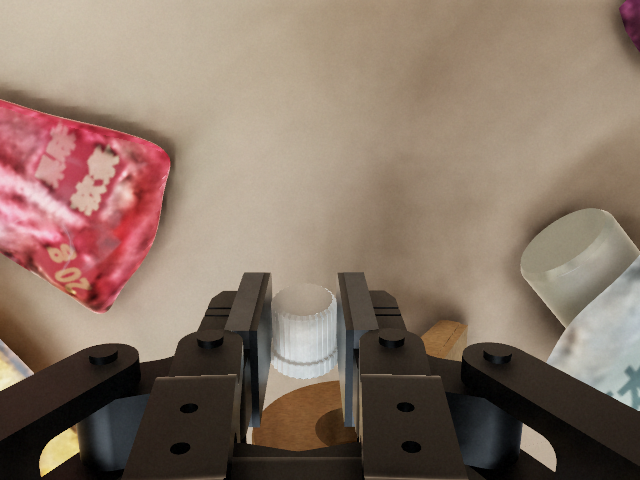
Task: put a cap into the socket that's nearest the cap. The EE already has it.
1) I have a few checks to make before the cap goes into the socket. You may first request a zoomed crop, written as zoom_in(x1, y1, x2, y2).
zoom_in(140, 190, 430, 480)
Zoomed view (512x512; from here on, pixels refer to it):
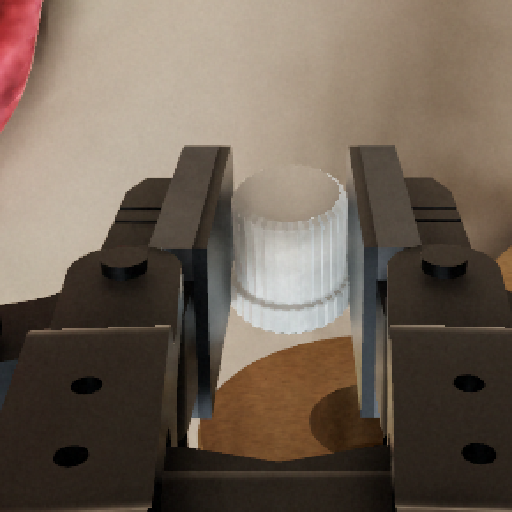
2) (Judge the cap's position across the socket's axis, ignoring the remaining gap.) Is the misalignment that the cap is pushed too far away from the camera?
Yes
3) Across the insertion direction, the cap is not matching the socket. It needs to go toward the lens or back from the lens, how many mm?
Toward the lens, 2 mm.
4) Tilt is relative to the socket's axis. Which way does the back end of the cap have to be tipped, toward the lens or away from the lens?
Away from the lens
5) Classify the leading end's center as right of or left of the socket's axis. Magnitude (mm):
left, 13 mm
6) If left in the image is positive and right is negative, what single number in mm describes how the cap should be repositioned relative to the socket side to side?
-13 mm
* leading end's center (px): (291, 295)
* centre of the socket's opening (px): (383, 420)
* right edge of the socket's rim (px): (458, 420)
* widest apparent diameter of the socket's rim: 148 px
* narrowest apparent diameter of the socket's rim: 82 px
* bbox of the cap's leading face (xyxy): [228, 256, 353, 337]
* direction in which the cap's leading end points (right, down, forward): [-0.01, 0.88, 0.48]
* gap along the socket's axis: 19 mm
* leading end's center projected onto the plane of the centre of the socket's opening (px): (292, 411)
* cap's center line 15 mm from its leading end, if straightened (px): (289, 198)
